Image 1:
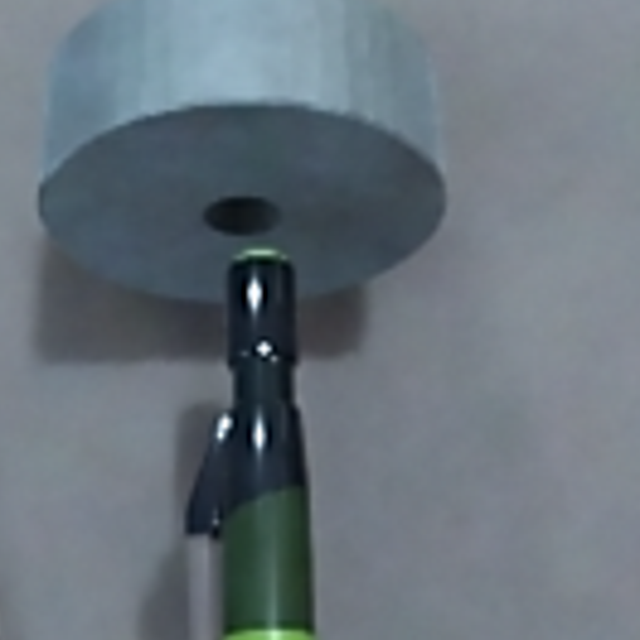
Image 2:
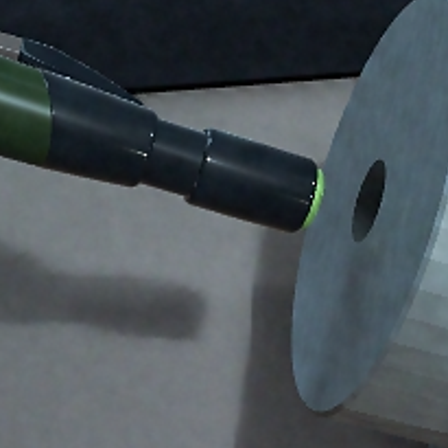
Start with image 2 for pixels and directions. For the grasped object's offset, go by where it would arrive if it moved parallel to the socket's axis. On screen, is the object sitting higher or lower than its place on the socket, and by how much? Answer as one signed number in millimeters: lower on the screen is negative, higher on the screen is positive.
-2 mm
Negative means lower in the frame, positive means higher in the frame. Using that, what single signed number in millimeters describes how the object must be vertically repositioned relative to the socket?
+2 mm
